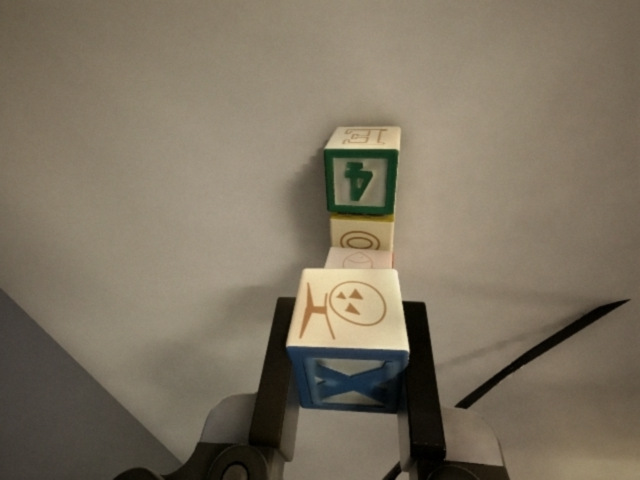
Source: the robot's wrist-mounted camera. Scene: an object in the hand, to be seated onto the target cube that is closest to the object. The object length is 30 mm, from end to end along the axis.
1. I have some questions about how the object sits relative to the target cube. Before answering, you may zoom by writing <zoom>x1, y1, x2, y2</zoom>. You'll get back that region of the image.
<zoom>170, 140, 480, 450</zoom>
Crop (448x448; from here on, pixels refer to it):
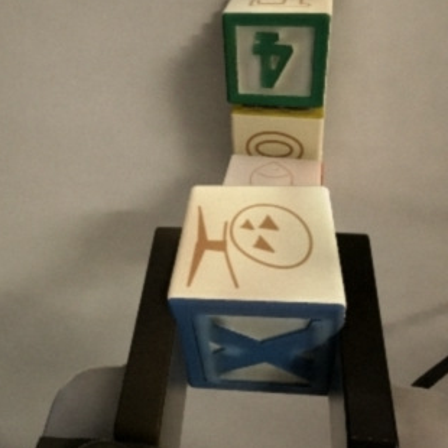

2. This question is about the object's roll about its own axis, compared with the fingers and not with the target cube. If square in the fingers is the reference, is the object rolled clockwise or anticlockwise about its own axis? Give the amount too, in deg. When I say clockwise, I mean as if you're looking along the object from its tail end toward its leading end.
Anticlockwise, 2°

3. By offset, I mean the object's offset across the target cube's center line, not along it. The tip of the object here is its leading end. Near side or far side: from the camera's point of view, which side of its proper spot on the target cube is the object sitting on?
Near side

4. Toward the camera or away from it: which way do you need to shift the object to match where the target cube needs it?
Away

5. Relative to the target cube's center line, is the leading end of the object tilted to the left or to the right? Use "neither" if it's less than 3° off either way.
Left

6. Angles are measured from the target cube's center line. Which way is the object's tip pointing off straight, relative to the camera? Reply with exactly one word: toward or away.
away

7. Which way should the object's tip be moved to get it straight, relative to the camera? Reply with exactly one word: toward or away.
toward
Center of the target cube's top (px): (275, 135)
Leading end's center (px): (260, 231)
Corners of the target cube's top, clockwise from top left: (229, 112), (324, 117), (321, 158), (231, 152)
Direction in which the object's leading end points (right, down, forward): [0.11, -0.57, 0.81]
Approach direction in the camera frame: [0.21, -0.58, 0.79]
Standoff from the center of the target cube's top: 46.6 mm
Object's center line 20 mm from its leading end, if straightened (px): (247, 303)
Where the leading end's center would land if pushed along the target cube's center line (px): (281, 124)
